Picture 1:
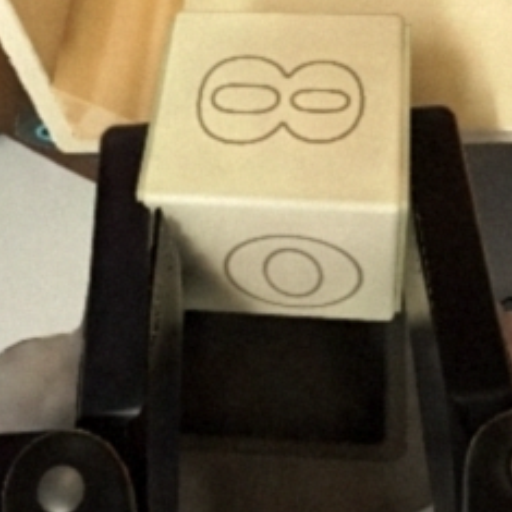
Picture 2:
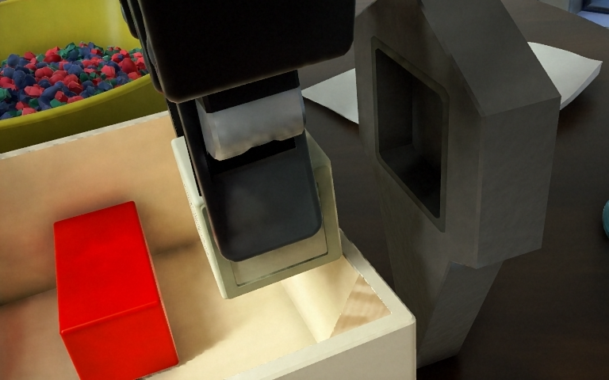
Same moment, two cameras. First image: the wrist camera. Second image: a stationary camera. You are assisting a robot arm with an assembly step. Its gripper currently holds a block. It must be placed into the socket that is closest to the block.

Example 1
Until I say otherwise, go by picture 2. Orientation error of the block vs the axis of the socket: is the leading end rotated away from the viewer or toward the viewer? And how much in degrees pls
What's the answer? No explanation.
0°

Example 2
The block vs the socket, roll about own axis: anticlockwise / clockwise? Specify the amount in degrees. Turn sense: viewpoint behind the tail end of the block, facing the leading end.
2° clockwise

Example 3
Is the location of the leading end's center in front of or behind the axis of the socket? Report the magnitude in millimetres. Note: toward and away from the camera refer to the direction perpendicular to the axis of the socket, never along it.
6.1 mm behind

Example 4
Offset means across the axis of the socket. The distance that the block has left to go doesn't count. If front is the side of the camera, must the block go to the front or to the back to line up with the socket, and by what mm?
To the front, 6.1 mm.

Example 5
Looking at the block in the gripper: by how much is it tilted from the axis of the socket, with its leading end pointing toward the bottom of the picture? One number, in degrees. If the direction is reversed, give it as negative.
-3
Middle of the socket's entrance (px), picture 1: (279, 336)
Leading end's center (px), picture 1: (292, 224)
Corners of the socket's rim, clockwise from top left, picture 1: (180, 240), (387, 247), (391, 446), (160, 432)
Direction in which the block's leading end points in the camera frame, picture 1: [0.11, 0.58, 0.81]
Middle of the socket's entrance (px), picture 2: (406, 131)
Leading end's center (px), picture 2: (315, 179)
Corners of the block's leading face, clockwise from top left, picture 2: (285, 101), (332, 160), (346, 261), (301, 193)
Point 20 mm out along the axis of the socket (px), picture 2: (327, 151)
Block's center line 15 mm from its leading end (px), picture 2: (256, 198)
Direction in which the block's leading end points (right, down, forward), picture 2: [0.93, -0.31, 0.20]
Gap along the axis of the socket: 23.1 mm
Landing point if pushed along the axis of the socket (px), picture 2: (402, 155)
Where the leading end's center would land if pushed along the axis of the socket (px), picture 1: (294, 290)

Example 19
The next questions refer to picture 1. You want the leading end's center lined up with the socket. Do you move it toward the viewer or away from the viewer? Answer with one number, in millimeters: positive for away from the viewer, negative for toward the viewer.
-7.7

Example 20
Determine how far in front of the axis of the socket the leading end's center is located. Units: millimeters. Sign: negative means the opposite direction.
-7.7
